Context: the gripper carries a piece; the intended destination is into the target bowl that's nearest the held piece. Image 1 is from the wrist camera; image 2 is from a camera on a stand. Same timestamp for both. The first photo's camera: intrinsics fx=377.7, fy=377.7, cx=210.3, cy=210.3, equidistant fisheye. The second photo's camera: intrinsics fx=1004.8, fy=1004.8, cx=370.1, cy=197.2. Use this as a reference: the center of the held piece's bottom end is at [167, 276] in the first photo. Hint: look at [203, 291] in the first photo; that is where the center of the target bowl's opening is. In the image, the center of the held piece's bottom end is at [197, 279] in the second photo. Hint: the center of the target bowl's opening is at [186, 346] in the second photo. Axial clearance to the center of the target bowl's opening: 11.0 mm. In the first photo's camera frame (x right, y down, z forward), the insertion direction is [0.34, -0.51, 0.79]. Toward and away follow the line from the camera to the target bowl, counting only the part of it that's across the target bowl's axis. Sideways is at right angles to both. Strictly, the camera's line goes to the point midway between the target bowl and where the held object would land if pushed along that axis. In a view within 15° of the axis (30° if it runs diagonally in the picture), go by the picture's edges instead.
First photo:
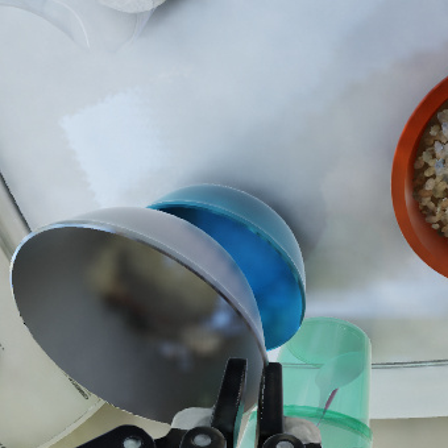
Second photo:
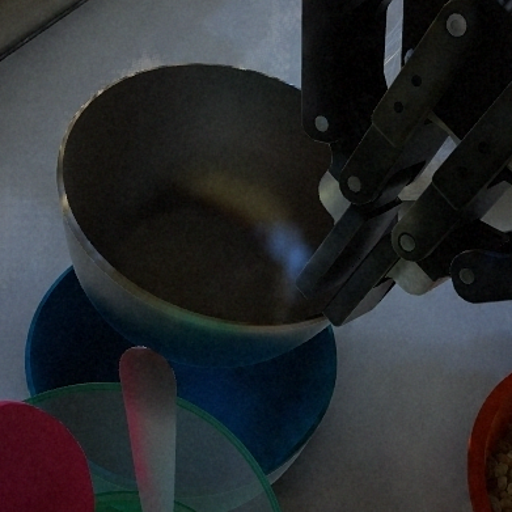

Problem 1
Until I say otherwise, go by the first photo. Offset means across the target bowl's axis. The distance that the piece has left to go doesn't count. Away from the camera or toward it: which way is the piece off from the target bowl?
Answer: toward
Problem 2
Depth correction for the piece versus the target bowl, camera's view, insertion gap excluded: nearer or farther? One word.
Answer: farther
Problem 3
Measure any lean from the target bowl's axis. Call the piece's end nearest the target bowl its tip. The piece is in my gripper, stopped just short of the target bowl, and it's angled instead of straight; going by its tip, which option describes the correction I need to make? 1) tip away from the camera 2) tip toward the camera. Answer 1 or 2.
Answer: 2
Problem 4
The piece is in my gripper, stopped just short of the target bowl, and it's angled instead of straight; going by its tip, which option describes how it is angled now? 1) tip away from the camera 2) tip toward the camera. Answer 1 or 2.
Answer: 1
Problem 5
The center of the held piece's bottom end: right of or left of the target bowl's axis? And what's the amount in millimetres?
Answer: 20.3 mm left
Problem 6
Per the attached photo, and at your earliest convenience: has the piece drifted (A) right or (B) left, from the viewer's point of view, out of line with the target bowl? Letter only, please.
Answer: B
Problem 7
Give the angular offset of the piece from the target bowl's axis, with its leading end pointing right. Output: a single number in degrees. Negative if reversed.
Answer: -1
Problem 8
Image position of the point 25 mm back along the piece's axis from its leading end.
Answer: [147, 307]
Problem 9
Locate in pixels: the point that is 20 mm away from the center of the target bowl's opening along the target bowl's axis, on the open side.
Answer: [189, 316]
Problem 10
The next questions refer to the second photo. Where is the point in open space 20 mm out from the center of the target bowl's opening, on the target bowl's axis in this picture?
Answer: [189, 312]
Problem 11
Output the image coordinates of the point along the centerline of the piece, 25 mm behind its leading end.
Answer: [209, 234]
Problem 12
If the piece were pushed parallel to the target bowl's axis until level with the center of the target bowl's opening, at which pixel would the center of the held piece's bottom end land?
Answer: [195, 298]
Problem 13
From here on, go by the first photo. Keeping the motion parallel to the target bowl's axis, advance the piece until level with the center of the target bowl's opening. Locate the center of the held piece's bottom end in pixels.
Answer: [176, 263]
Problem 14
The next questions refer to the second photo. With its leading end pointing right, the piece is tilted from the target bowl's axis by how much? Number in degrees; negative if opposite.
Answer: -6
